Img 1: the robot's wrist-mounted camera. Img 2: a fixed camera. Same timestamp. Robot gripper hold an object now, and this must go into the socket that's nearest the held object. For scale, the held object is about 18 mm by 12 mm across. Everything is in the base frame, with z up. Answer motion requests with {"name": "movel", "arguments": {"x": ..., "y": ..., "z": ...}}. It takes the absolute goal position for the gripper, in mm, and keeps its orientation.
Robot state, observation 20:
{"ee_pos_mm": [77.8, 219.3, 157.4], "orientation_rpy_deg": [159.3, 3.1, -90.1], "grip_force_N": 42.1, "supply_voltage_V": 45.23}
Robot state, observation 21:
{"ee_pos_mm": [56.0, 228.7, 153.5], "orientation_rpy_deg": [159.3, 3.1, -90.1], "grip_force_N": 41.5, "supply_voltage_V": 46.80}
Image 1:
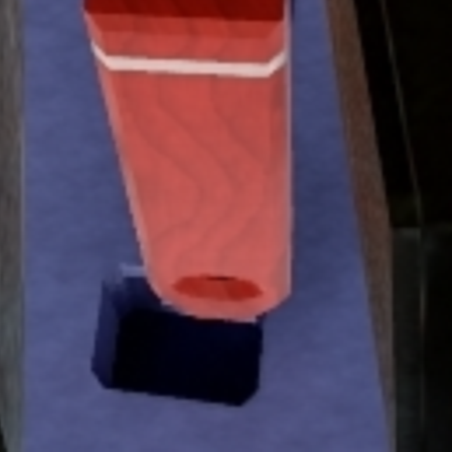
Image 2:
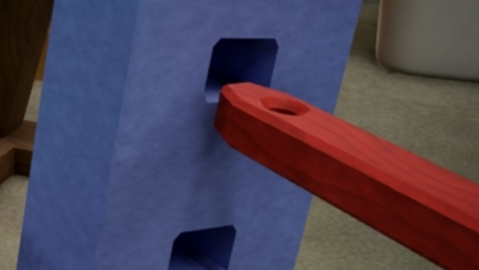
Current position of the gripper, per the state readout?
[56.0, 228.7, 153.5]
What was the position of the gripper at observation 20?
[77.8, 219.3, 157.4]
